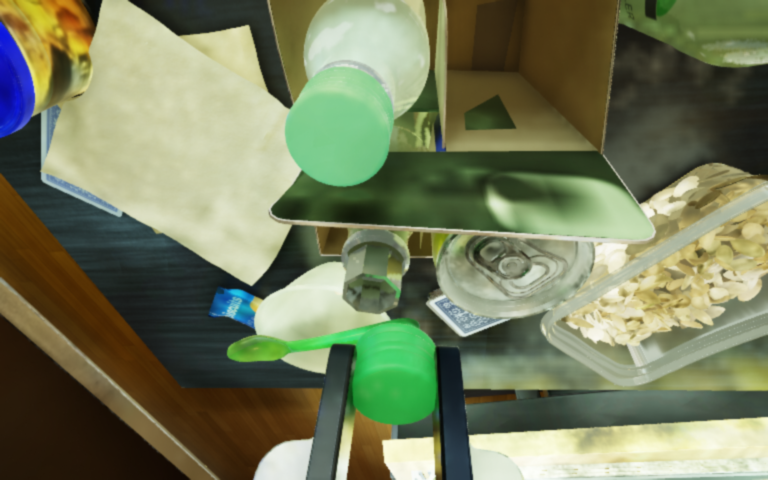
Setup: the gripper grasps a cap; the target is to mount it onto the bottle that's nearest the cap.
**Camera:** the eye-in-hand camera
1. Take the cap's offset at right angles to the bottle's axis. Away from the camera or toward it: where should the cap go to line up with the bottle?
Toward it
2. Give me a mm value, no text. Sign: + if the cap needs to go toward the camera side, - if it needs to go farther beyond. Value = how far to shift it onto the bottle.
8.0
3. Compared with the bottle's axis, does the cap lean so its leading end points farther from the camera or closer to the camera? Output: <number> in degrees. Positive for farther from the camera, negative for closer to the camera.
9
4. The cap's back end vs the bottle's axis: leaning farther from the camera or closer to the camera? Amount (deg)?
closer, 9 degrees
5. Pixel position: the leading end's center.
(395, 349)
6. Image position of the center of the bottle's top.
(370, 294)
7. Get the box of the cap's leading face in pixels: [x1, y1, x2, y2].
[356, 319, 435, 376]
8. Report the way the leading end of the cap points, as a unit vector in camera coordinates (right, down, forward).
[0.06, -0.50, 0.86]
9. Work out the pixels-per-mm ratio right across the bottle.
3.0
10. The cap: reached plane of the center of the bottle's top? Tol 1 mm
no
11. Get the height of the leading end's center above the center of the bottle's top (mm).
15.2 mm
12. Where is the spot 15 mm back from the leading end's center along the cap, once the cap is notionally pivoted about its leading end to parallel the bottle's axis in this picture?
(393, 394)
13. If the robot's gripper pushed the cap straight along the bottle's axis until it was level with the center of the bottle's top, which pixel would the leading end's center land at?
(397, 312)
